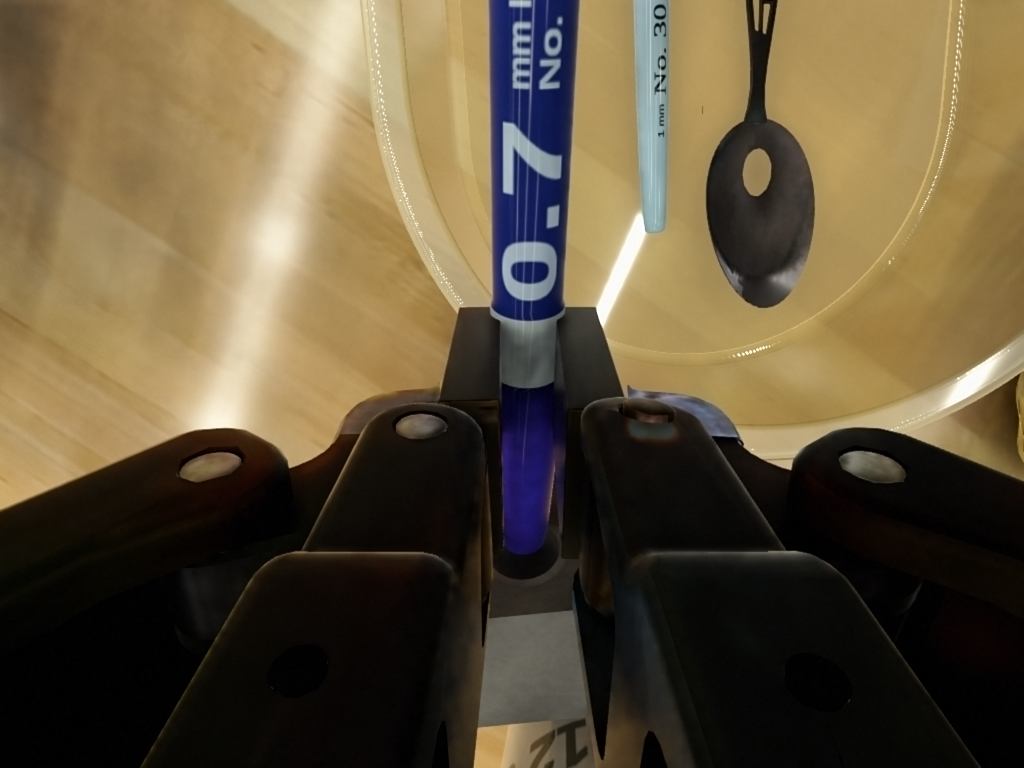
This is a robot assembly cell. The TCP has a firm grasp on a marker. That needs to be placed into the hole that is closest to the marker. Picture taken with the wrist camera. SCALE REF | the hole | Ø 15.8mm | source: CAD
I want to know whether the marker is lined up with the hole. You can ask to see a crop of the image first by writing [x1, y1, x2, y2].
[310, 340, 610, 640]
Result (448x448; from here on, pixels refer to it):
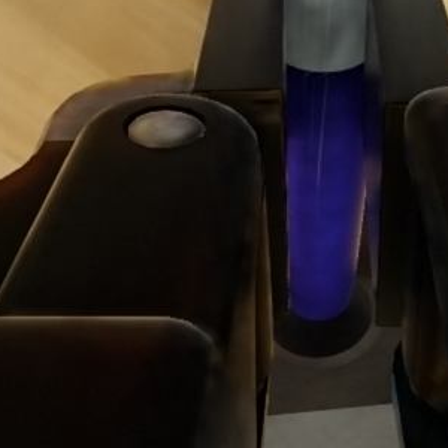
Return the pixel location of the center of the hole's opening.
(318, 311)
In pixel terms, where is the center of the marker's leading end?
(317, 293)
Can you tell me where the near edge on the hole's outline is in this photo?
(322, 357)
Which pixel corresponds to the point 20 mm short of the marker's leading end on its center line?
(319, 192)
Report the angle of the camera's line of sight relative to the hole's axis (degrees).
39°
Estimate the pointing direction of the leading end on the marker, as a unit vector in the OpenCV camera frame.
[0.00, 0.81, 0.58]
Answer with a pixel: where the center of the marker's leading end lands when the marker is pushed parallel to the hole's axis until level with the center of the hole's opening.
(319, 307)
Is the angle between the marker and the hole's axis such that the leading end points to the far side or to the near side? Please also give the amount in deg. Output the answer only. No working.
0°
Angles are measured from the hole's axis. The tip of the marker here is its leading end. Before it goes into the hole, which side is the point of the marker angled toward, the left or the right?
It's angled toward the left.
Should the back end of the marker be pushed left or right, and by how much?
Left, 4°
